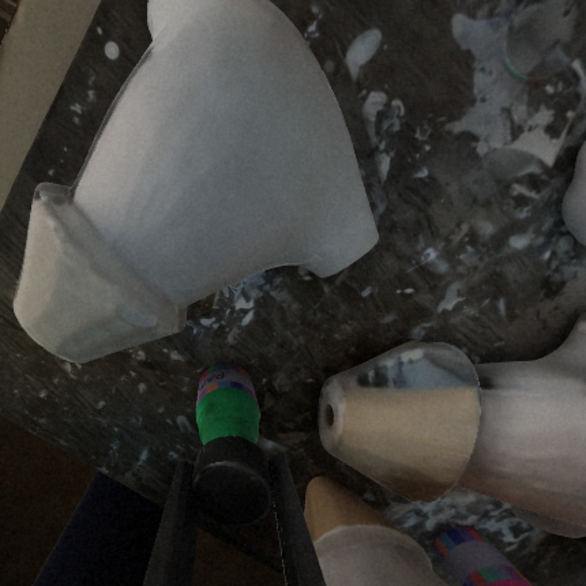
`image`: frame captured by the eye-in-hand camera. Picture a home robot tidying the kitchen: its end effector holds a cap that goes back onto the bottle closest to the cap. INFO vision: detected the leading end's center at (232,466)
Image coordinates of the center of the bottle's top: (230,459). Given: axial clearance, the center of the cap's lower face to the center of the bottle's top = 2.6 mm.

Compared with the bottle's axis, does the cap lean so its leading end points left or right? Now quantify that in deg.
5° right
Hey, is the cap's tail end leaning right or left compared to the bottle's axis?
left
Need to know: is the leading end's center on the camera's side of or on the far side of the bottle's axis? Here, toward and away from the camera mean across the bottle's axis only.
far side
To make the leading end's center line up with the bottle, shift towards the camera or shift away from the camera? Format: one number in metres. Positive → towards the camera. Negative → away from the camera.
0.0022
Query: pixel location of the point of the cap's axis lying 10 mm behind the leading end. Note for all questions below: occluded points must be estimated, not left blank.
(231,483)
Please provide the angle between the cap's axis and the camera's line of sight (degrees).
42
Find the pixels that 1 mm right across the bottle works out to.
2.1
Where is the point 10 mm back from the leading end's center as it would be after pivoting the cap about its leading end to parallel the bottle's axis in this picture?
(233,483)
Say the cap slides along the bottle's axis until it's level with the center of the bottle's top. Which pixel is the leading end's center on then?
(232,463)
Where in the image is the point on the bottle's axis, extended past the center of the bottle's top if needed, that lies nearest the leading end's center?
(230,463)
